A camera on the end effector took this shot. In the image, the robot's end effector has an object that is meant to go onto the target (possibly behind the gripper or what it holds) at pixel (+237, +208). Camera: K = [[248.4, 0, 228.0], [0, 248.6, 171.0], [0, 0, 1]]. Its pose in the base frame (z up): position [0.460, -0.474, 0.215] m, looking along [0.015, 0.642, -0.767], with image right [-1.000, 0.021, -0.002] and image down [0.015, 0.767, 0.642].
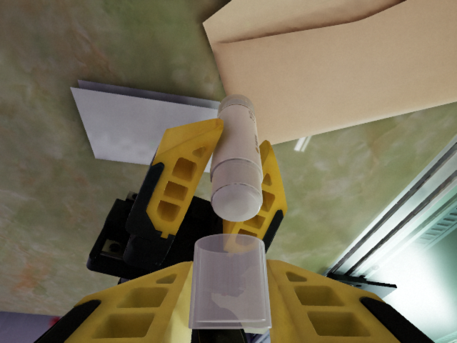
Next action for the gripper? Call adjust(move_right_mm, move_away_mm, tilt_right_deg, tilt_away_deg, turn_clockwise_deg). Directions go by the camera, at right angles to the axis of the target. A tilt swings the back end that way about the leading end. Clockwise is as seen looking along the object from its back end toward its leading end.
adjust(3.2, -0.6, 0, -18, 0)
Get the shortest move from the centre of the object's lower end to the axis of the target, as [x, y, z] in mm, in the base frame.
[-3.2, -0.6, 0.0]
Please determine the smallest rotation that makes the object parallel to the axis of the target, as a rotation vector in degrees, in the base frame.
[18, 0, 0]
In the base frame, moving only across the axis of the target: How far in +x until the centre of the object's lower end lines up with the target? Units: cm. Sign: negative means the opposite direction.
-0.32
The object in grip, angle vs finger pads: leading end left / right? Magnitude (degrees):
0°
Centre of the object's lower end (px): (229, 244)
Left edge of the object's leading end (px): (195, 244)
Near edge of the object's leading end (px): (228, 233)
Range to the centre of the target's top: 10.5 cm
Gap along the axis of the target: 1.69 cm
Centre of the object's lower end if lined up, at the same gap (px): (238, 243)
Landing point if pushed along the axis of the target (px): (229, 209)
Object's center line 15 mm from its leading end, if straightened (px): (229, 284)
